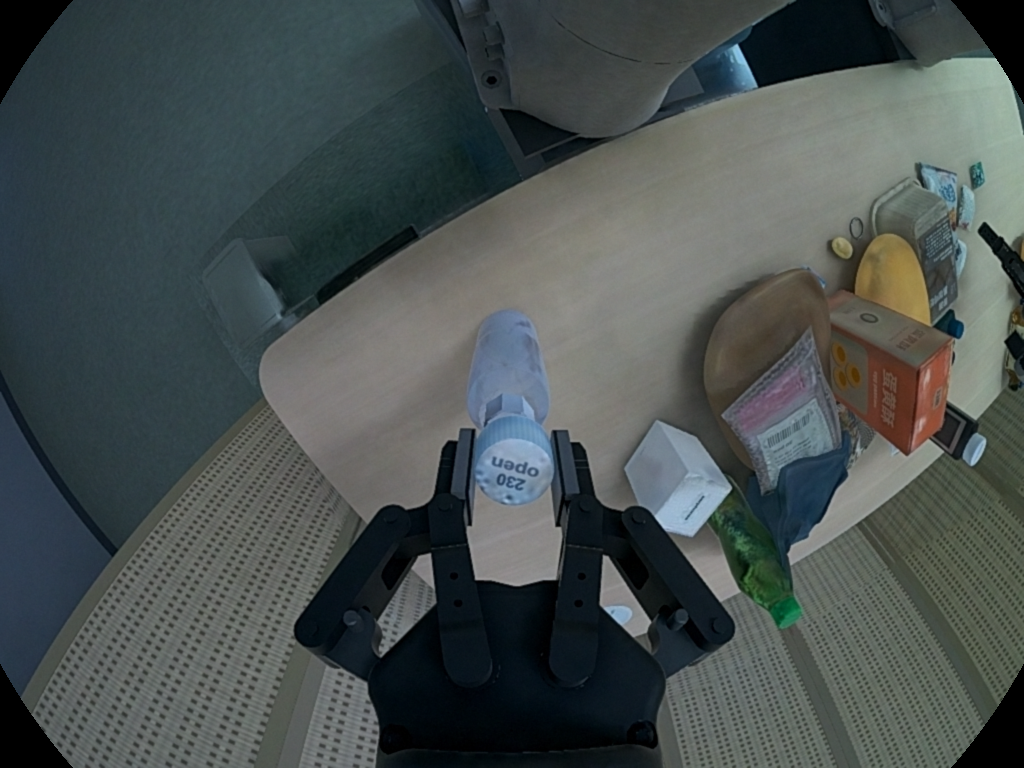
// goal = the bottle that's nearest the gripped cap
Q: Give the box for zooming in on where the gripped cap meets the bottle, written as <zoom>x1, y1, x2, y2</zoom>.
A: <zoom>410, 310, 590, 490</zoom>
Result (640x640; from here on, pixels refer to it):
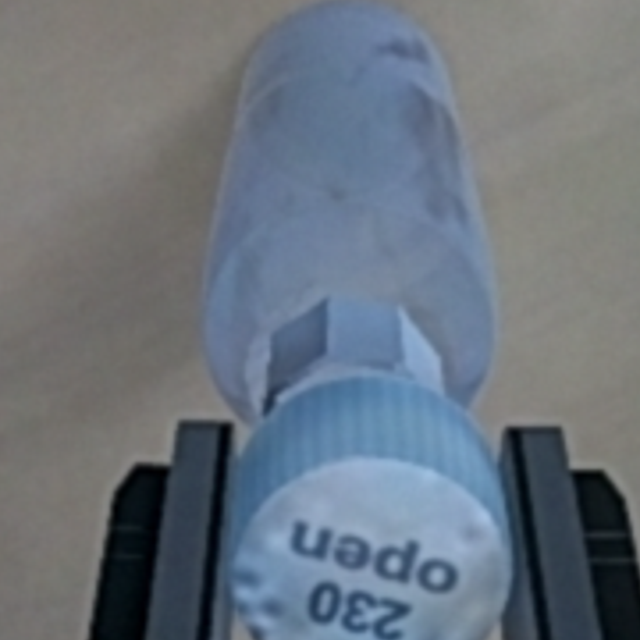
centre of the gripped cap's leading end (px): (366, 494)
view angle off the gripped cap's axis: 27°

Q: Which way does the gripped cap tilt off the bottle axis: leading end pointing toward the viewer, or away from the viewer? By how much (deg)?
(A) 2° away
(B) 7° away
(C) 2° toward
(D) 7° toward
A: B

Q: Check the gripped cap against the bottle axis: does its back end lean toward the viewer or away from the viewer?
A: toward
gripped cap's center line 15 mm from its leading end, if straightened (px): (368, 564)

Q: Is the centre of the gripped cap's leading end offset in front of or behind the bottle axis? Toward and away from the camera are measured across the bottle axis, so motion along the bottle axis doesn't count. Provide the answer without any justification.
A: in front

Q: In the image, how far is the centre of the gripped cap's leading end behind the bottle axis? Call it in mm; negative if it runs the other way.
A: -7.8
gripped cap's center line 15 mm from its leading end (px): (369, 551)

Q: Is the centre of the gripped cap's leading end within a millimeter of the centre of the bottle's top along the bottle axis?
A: no
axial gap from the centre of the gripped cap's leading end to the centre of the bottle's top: 26.8 mm
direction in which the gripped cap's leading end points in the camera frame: [-0.02, -0.30, 0.95]
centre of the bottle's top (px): (350, 437)
